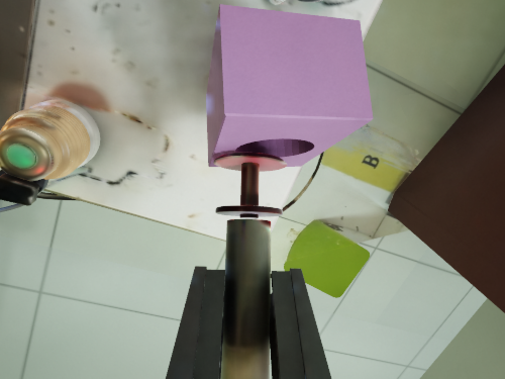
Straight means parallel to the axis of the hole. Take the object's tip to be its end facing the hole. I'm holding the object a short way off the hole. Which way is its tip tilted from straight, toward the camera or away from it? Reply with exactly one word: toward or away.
away
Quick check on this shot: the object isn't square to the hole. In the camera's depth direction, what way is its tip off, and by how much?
Away from the camera, 1.7°
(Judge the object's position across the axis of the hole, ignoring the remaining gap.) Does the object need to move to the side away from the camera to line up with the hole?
No
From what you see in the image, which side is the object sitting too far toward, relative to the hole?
The left
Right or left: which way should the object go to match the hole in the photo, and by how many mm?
Right, 11.3 mm
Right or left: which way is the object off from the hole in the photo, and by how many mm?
Left, 11.3 mm
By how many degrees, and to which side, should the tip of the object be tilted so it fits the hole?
4.6° to the left
